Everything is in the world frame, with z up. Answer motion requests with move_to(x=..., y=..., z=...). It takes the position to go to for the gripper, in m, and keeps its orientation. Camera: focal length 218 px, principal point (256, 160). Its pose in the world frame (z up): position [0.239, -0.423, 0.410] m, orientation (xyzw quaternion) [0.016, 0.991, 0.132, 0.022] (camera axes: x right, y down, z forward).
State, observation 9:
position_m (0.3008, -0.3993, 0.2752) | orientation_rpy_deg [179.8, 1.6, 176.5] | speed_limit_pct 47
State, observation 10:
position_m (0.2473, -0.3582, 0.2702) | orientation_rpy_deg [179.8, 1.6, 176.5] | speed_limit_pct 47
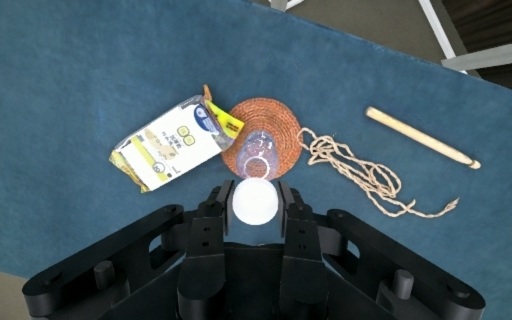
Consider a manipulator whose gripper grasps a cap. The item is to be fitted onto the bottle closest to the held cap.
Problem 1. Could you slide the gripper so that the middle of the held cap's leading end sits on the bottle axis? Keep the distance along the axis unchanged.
move_to(x=0.2507, y=-0.3485, z=0.2702)
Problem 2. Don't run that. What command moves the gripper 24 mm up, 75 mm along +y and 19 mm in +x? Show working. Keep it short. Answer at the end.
Now at (0.2473, -0.3582, 0.2702)
Move by (0.0190, 0.0750, 0.0240)
x: 0.2473 + 0.0190 = 0.2663
y: -0.3582 + 0.0750 = -0.2832
z: 0.2702 + 0.0240 = 0.2942
So: move_to(x=0.2663, y=-0.2832, z=0.2942)
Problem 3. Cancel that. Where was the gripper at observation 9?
(0.3008, -0.3993, 0.2752)
